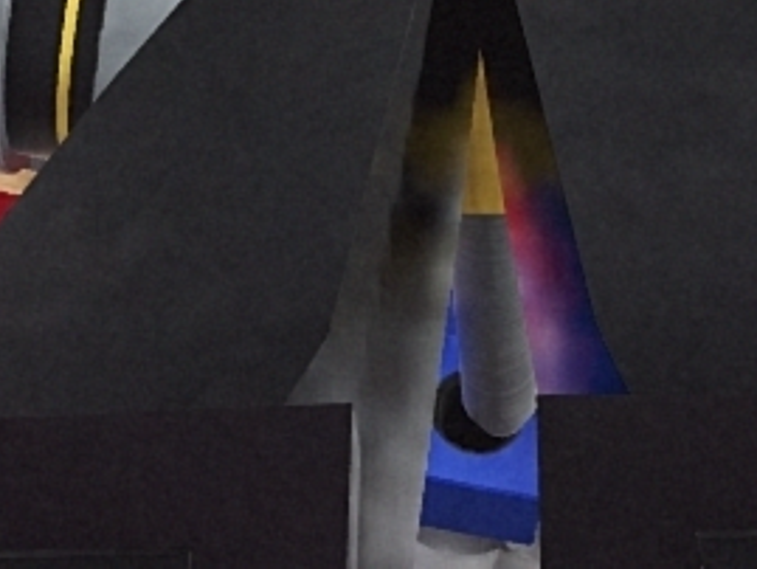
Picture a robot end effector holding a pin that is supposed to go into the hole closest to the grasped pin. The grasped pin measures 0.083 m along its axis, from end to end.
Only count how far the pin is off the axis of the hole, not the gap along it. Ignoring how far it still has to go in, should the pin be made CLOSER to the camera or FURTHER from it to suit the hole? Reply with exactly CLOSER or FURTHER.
FURTHER
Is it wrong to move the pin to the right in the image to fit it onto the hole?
Yes
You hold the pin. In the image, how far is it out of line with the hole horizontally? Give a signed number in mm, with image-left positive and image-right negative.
-2.4 mm
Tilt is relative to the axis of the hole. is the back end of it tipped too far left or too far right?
left
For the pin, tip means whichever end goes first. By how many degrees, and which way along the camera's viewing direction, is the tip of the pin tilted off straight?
9° away from the camera
